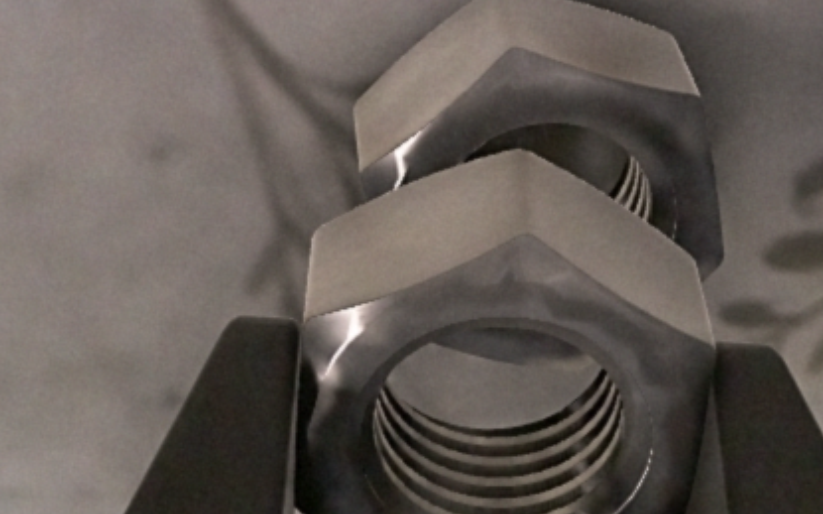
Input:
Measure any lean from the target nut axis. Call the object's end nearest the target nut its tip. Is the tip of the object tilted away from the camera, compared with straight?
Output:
Yes
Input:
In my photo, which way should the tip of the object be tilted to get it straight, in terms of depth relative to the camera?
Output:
Toward the camera
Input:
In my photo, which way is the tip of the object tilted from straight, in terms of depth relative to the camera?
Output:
Away from the camera
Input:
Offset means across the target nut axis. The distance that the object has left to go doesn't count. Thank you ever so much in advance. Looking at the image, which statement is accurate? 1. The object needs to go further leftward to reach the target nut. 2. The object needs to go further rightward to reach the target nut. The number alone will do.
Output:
2
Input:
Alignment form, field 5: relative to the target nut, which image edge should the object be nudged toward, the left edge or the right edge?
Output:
Right edge
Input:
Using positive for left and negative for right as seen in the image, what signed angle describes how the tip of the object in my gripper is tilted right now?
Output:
-4.5°
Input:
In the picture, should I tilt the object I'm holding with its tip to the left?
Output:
Yes
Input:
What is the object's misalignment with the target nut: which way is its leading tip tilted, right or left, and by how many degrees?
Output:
Right, 4.5 degrees
